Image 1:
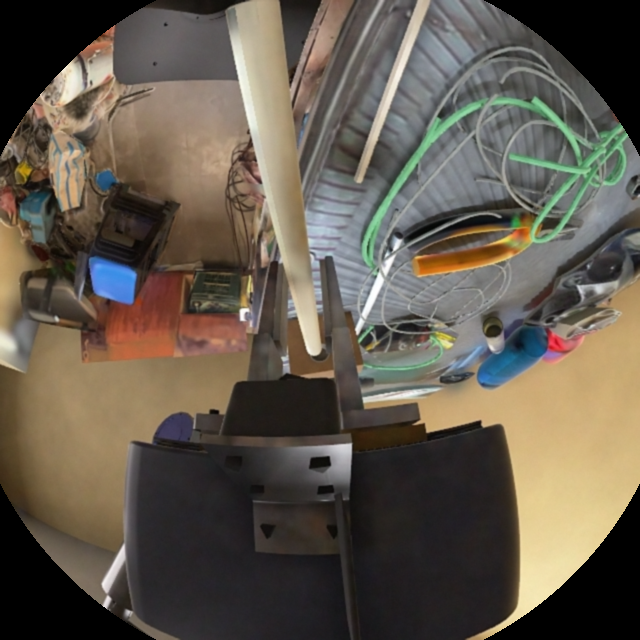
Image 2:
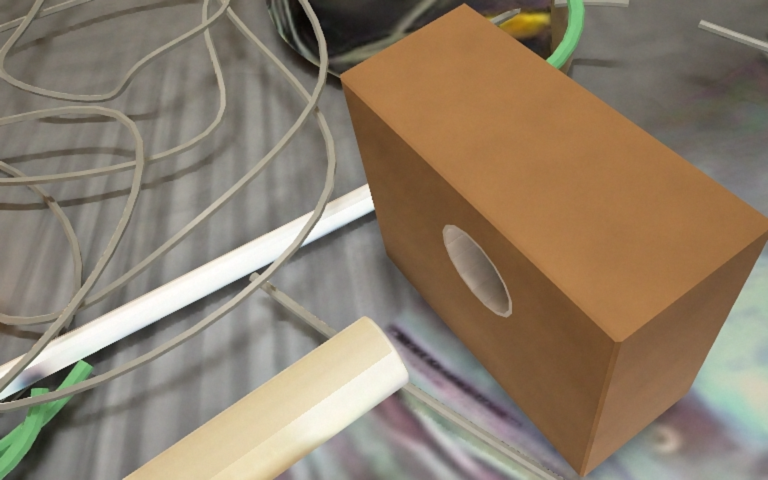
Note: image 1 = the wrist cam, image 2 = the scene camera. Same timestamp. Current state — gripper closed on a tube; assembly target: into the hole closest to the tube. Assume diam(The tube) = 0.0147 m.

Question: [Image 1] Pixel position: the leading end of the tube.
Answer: (314, 349)
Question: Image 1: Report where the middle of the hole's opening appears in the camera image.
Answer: (319, 352)
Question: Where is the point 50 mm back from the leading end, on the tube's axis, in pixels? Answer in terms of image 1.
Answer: (310, 328)
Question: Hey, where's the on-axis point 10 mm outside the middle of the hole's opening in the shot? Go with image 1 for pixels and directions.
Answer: (319, 349)
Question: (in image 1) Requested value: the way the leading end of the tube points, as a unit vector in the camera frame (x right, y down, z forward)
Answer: [0.05, 0.45, 0.89]
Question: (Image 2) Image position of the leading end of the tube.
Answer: (388, 347)
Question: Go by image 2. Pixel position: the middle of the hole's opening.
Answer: (476, 271)
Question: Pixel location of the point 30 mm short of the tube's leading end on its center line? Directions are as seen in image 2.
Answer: (250, 443)
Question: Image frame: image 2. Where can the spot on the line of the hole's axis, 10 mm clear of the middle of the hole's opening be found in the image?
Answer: (437, 298)
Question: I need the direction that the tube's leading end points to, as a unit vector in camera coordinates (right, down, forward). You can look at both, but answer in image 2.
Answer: [0.82, -0.53, 0.23]
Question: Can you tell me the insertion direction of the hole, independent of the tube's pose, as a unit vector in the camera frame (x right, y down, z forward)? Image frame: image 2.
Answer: [0.82, -0.53, 0.23]
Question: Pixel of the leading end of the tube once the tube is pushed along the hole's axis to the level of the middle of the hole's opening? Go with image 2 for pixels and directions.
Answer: (491, 276)
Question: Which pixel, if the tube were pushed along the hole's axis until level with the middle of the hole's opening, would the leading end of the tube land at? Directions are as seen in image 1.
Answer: (315, 356)
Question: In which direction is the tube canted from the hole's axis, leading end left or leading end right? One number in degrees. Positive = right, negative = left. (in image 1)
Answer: 0
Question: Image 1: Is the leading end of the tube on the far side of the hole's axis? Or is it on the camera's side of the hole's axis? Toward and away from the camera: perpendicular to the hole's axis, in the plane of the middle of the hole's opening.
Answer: camera's side
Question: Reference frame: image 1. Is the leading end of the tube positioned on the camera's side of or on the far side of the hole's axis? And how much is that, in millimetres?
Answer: camera's side, 4.2 mm
